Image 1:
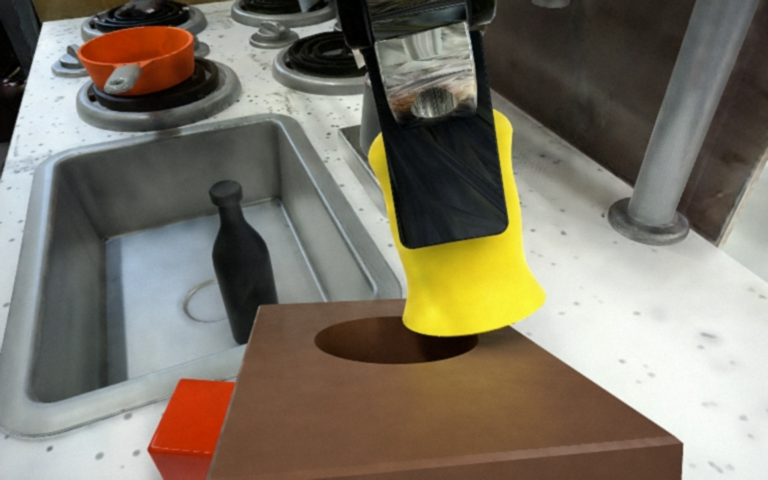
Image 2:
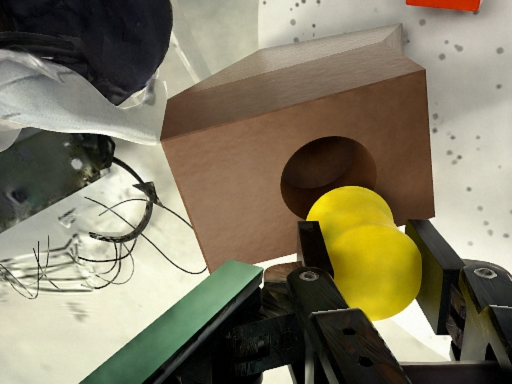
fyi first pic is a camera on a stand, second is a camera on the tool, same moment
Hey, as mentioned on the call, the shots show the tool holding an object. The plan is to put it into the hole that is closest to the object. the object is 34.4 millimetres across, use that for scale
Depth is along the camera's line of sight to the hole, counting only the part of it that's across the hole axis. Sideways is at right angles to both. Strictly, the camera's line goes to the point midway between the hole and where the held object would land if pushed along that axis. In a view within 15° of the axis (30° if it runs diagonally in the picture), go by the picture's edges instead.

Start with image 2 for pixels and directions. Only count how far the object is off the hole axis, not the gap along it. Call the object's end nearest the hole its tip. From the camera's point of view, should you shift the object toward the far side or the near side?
The near side
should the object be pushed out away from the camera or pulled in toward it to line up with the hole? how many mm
pulled in toward the camera, 19.8 mm
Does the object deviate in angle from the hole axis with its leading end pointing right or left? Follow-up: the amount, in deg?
0 degrees
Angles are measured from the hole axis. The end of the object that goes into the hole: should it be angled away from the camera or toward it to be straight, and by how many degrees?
Toward the camera, 14°
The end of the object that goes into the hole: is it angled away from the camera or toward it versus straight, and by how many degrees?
Away from the camera, 14°
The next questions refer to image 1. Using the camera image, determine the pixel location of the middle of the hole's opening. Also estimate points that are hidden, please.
x=396, y=336
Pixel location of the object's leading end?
x=472, y=306
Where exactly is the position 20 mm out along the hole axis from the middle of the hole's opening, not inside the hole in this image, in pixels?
x=395, y=250
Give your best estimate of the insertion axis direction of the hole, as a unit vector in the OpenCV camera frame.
[0.01, 0.99, 0.11]
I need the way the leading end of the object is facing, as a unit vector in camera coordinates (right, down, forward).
[0.23, 0.95, 0.20]
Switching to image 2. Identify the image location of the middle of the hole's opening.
x=328, y=181
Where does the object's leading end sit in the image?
x=349, y=227
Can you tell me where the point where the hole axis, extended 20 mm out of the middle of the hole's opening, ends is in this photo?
x=342, y=208
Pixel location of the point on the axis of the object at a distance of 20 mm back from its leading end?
x=358, y=248
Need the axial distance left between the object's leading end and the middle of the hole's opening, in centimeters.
0.52
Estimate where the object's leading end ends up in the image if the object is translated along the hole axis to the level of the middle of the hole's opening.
x=345, y=220
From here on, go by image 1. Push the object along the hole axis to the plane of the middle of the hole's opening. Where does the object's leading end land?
x=472, y=327
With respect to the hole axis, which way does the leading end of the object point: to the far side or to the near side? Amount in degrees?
7 degrees to the far side
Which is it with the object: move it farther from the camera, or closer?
Move it closer to the camera, 8.5 mm.
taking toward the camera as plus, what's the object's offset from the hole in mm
-8.5 mm
